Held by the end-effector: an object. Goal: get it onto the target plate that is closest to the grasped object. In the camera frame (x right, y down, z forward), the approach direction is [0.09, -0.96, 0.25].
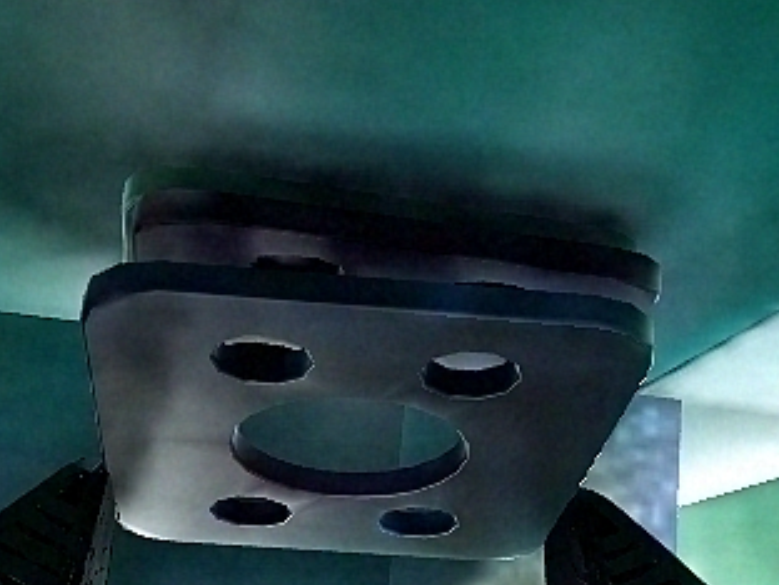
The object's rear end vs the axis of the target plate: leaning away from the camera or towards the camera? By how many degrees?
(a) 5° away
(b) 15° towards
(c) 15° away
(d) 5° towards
b
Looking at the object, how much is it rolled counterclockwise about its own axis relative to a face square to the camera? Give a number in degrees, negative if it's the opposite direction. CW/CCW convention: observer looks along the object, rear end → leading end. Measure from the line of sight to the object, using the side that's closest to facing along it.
-4
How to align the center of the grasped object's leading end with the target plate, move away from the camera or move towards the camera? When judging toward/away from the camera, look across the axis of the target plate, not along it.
away
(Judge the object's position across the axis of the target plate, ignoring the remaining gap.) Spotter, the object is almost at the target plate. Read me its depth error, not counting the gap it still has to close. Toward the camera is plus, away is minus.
+7.1 mm
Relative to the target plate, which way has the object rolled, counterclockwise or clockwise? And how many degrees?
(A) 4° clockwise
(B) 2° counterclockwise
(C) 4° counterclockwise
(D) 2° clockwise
C
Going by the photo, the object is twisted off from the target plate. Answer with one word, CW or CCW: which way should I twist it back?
CW
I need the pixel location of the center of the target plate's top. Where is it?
(364, 327)
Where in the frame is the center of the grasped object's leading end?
(350, 425)
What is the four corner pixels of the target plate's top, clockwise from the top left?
(126, 209), (688, 286), (520, 404), (131, 356)
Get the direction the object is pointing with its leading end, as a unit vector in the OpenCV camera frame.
[0.03, -0.87, 0.50]
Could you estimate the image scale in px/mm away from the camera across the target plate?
2.3
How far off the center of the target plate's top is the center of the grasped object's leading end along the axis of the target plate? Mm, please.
12.6 mm
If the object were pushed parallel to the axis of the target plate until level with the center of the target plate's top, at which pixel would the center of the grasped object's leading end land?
(361, 309)
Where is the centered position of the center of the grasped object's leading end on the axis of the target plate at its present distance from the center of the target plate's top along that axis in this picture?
(354, 438)
